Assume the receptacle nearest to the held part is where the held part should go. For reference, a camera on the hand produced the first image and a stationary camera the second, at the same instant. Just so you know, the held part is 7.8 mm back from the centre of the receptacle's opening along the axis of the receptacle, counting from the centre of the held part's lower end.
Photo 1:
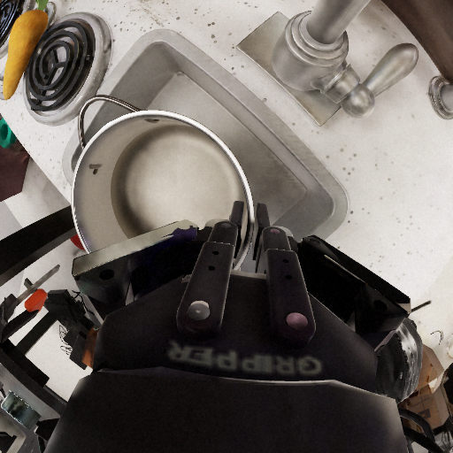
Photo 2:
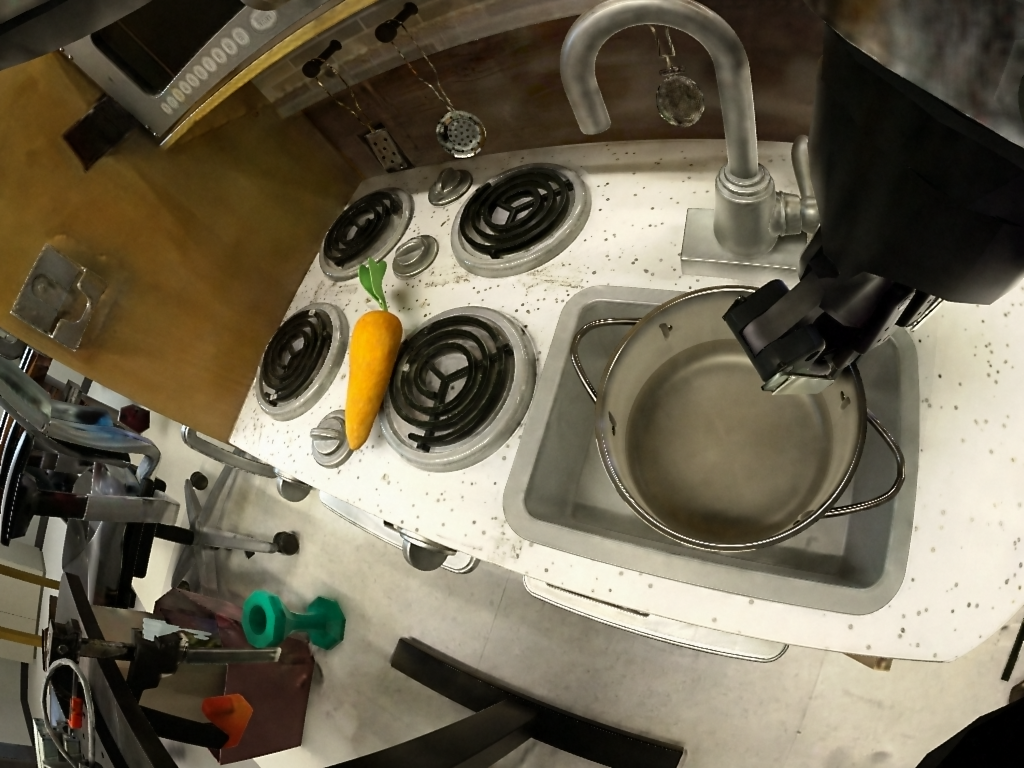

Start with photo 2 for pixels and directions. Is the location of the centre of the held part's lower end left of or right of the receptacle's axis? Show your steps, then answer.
Leading end at (728, 443), receptacle at (724, 426)
Gap along the axis ≈ 7.8 mm
Pushed straight in, it lands at (728, 447)
Its miss has a component of 5.5 px right
Scale that way ≈ 1.64 px/mm
Offset = 5.5 / 1.64 = 3.4 mm
=> right

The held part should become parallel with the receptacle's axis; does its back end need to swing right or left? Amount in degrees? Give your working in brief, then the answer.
Leading end at (728, 443)
50 mm back along its center line: (730, 412)
If it were straight, that would be at (731, 412)
The difference has a component of 1.2 px left
At about 2.06 px/mm, that's 1.2 / 2.06 = 0.6 mm
Its back end leans asin(0.6 / 50) = 1° that way, so its leading end points right
=> right, 1 degree

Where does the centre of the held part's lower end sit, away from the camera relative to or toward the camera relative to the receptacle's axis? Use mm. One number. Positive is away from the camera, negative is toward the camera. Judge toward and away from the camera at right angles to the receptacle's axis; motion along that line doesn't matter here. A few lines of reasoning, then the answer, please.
Photo 2: leading end at (728, 443), receptacle at (724, 426)
Photo 1: leading end at (178, 194), receptacle at (186, 179)
Let g be the gap along the axis, d the offset away from photo 2's camera, and s the offset to the right in photo 2
s ≈ 3.3 mm
In photo 2 it looks -9.3 mm out along the axis: 0.32 g + 0.95 d - 0.02 s = -9.3
In photo 1 it looks 12.2 mm out along the axis: 0.32 g - 0.88 d - 0.36 s = 12.2
Solving: g = 7.8 mm, d = -12.4 mm
=> -12.4
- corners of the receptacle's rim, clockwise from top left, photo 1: (156, 36), (340, 208), (219, 307), (67, 165)
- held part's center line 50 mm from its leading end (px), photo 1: (154, 211)
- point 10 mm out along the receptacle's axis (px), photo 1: (182, 181)
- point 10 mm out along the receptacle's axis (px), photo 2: (724, 420)
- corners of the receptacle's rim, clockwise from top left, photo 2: (583, 299), (898, 334), (881, 592), (517, 513)
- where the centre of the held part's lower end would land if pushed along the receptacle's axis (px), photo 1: (181, 192)
